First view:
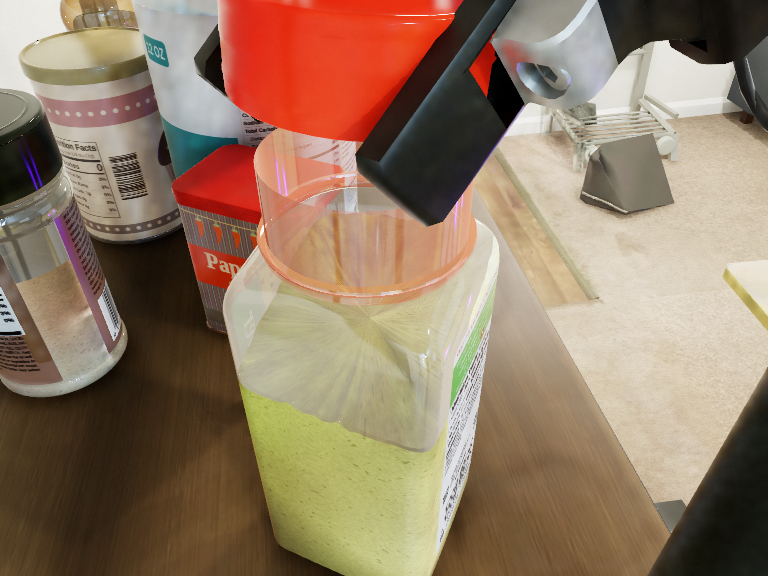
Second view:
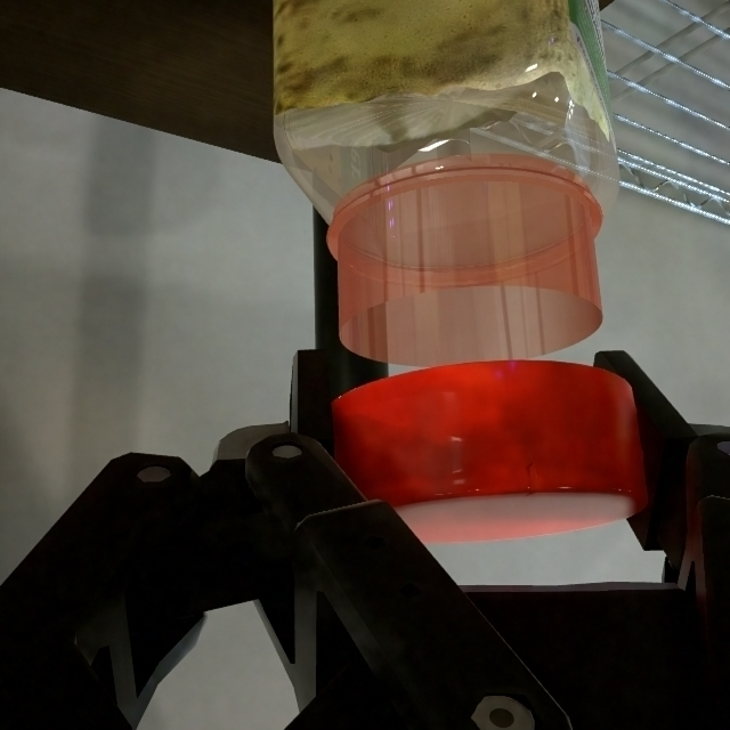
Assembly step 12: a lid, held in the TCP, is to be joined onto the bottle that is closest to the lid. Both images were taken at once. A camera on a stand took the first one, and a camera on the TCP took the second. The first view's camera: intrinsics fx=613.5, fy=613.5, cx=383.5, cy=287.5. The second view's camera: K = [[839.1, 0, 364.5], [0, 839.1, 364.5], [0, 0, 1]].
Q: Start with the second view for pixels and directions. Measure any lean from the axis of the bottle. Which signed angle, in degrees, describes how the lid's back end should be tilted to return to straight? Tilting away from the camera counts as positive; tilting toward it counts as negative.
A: +3.5°
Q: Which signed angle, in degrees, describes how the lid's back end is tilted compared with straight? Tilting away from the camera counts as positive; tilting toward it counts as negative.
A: -3.5°
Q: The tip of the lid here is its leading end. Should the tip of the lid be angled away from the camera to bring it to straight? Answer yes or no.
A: no
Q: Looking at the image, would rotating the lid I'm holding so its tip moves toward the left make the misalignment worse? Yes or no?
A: Yes
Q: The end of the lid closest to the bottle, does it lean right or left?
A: It leans left.
